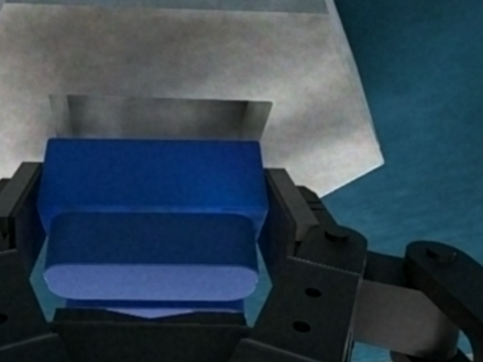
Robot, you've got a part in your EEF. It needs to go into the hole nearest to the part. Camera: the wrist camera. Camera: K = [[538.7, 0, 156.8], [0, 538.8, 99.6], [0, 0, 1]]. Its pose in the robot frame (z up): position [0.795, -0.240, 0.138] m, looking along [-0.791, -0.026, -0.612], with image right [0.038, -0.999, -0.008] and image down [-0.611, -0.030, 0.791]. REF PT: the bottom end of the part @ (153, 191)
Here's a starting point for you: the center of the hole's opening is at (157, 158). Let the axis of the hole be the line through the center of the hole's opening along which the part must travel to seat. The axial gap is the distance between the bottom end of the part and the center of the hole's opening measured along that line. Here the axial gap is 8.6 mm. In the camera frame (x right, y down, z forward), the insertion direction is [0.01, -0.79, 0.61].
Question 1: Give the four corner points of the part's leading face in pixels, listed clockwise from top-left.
(47, 135), (260, 138), (235, 233), (73, 231)

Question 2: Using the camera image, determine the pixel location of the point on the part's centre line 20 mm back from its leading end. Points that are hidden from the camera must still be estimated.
(152, 249)

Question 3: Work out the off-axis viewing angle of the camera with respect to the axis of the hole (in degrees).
58

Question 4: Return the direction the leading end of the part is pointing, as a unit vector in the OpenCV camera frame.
[0.01, -0.78, 0.63]

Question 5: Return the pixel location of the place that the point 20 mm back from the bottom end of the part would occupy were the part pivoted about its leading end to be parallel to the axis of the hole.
(153, 249)

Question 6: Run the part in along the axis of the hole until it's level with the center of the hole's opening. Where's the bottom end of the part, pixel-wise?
(154, 168)

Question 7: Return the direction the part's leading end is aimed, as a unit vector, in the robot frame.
[-0.02, -0.01, -1.00]

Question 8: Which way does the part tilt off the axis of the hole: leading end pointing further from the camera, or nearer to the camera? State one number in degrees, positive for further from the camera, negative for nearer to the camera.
+1

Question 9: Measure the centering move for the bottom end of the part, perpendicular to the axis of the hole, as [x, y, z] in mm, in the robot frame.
[6.3, -0.8, 0.0]

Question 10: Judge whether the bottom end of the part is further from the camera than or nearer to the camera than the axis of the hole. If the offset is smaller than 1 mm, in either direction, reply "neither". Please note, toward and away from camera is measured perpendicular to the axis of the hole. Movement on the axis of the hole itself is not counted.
Further

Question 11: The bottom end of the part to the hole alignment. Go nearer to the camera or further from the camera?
Nearer

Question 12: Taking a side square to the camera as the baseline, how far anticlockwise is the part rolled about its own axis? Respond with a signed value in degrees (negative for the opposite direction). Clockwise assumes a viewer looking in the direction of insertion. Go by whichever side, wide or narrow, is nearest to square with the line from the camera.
+1

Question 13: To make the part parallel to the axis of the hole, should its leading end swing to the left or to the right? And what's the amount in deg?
0°

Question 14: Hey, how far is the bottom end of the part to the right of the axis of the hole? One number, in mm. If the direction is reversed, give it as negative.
-1

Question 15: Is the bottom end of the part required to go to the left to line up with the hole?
No

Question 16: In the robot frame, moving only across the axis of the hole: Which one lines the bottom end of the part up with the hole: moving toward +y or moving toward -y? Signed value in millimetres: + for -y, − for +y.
+1

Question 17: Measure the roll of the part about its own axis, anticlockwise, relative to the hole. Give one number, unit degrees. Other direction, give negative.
+2

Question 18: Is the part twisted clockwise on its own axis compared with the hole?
No
